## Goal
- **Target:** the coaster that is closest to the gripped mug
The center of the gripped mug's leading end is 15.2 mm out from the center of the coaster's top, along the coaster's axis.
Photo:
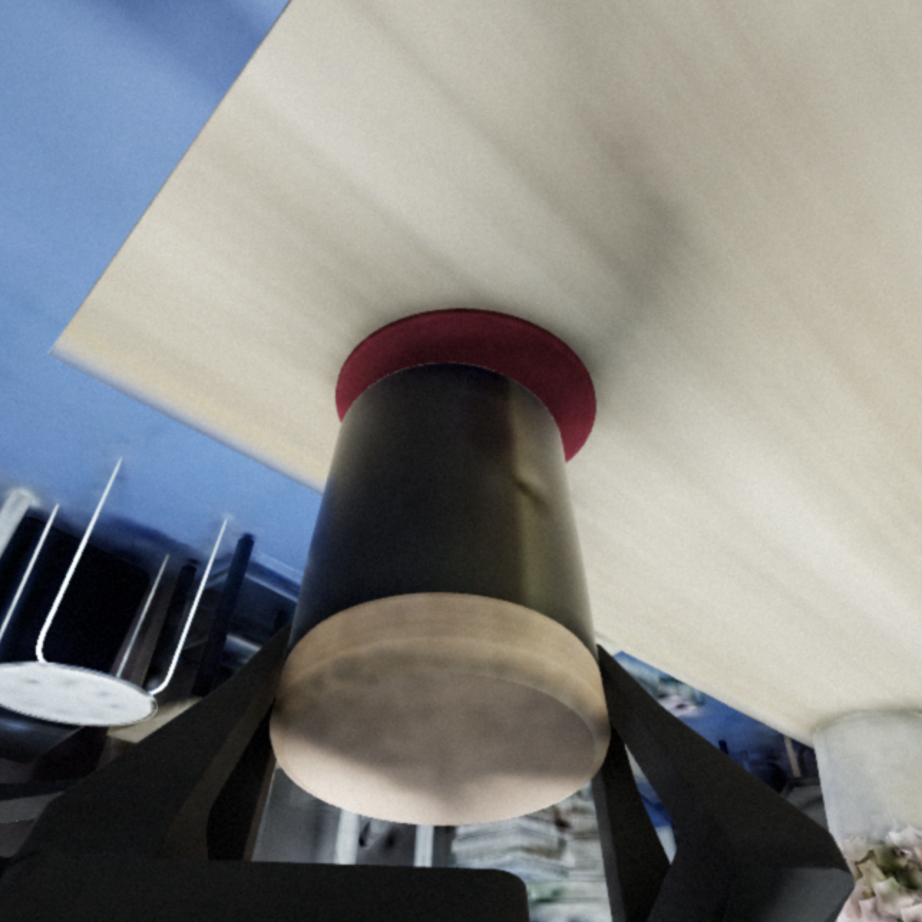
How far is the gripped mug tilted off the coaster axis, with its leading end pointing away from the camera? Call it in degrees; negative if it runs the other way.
10.3
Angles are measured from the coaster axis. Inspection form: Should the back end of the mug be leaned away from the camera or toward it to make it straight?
The back end should be leaned 10.3° away from the camera.
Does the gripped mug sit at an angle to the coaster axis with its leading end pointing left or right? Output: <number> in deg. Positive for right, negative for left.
-1.4
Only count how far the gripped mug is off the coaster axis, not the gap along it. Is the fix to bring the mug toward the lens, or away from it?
Toward the lens, 5.7 mm.
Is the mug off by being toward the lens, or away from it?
Away from the lens, 5.7 mm.
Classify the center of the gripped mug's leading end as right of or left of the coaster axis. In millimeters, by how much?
left, 5.0 mm
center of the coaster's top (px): [466, 415]
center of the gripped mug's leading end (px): [450, 457]
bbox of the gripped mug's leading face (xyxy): [337, 360, 562, 536]
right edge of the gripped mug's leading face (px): [563, 462]
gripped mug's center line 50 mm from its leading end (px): [446, 569]
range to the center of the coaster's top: 23.5 cm
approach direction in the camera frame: [0.02, -0.75, 0.66]
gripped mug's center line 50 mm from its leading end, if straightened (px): [442, 587]
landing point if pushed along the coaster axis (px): [452, 425]
